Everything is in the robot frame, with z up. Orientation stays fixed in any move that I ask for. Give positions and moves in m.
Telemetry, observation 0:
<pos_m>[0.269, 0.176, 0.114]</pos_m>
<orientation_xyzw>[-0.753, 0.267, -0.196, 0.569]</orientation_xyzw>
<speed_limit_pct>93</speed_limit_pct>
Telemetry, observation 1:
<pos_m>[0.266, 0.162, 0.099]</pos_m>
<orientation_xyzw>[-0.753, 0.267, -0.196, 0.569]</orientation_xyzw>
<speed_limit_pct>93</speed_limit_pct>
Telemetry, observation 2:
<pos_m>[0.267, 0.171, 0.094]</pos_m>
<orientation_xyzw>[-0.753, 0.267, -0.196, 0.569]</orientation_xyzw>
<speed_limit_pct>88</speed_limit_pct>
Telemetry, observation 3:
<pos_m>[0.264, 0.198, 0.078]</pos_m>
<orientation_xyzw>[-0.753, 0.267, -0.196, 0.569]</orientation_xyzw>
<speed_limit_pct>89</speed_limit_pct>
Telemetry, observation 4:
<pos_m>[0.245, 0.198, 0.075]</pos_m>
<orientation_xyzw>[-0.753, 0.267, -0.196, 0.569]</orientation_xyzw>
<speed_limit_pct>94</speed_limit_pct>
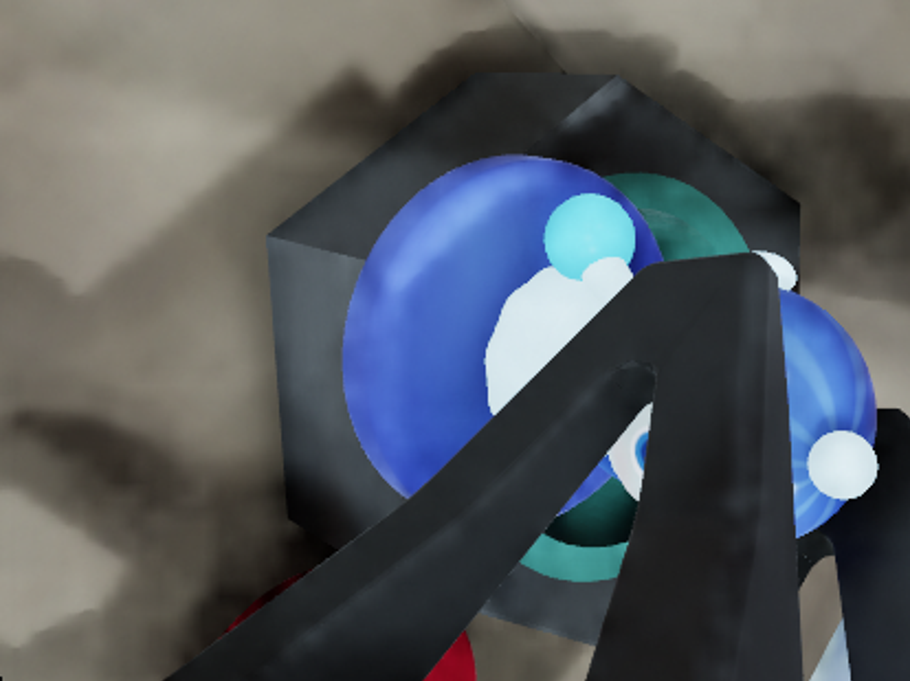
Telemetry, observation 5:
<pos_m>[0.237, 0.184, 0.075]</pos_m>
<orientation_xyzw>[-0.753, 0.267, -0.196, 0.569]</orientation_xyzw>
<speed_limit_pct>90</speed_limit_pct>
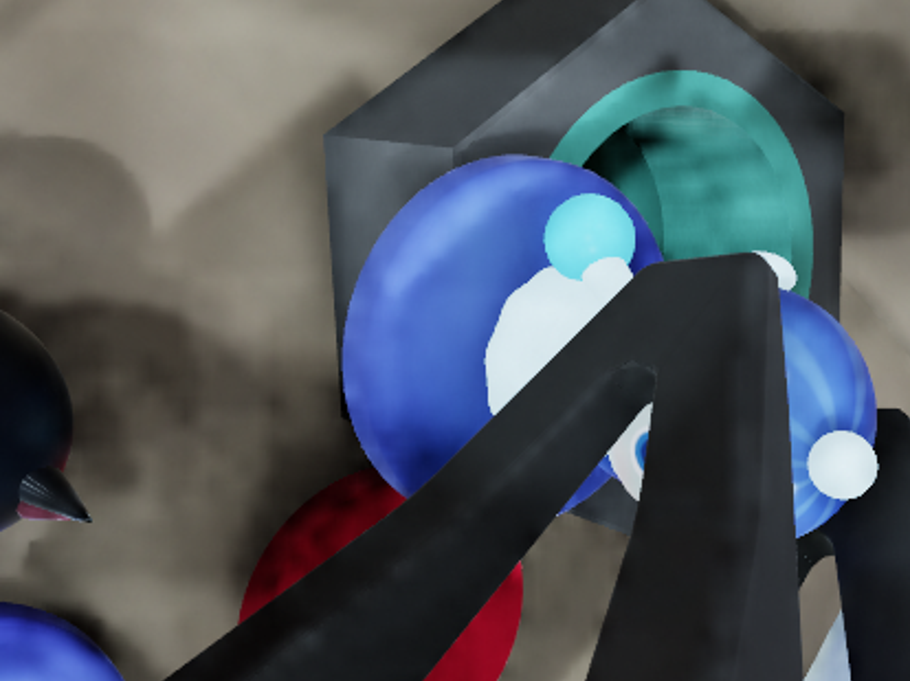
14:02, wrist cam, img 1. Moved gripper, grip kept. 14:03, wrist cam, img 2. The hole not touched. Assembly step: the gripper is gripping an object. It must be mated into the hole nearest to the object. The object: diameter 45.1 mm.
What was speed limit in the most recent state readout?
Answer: 90%
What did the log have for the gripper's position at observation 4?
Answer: [0.245, 0.198, 0.075]
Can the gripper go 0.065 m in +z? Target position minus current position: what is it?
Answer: [0.000, 0.000, 0.065]
